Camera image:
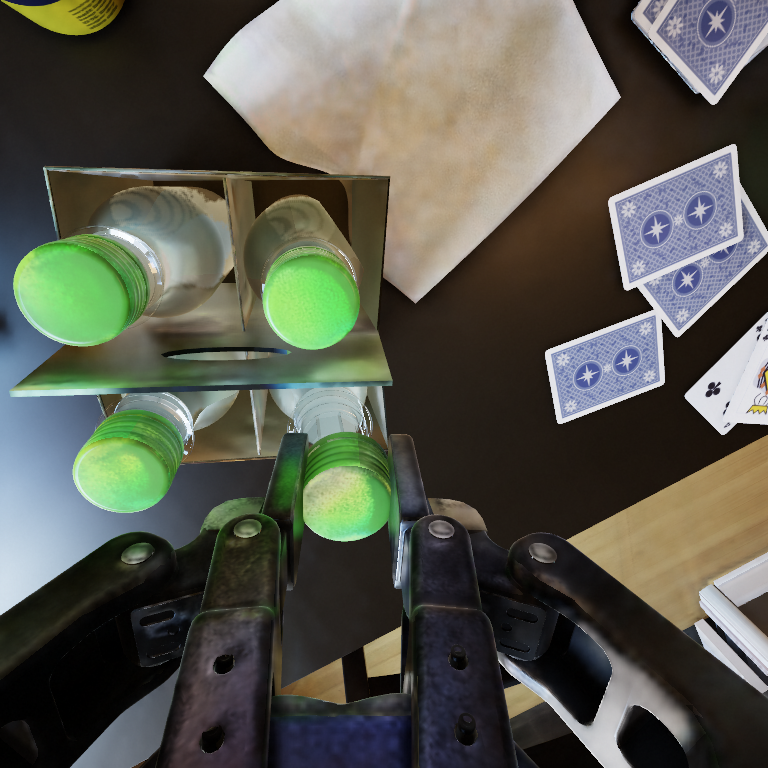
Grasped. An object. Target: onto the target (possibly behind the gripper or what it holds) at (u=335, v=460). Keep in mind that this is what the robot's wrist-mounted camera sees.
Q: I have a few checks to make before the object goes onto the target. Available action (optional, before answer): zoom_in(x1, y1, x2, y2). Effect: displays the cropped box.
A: zoom_in(280, 380, 420, 520)
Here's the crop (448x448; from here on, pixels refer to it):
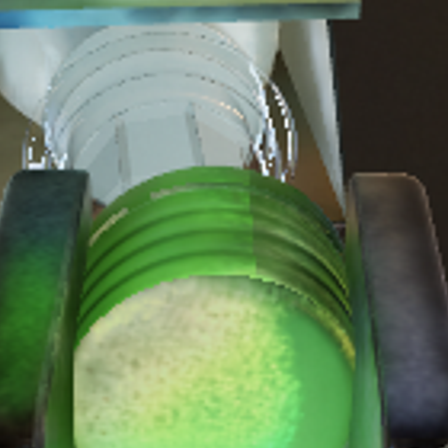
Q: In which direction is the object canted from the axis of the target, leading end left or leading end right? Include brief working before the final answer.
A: Leading end at (211, 282)
10 mm back along its center line: (212, 348)
If it were straight, that would be at (223, 345)
The difference has a component of 10.6 px left
At about 11.56 px/mm, that's 10.6 / 11.56 = 0.9 mm
Its rear end leans asin(0.9 / 10) = 5° that way, so its leading end points right
=> right
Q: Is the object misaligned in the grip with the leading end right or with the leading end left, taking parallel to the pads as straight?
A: left
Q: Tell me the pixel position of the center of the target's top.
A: (177, 259)
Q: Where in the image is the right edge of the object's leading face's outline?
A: (348, 263)
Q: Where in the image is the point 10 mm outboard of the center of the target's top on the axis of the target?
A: (187, 318)
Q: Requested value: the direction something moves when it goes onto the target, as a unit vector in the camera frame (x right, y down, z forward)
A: [-0.18, -0.38, 0.91]
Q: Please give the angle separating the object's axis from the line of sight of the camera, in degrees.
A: 35
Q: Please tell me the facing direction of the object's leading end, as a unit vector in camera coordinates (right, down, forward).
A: [-0.09, -0.41, 0.91]
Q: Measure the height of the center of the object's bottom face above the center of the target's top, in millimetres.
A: 4.9
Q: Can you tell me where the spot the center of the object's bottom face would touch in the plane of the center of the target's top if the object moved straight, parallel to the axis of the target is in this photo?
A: (205, 255)
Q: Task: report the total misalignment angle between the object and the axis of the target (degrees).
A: 5
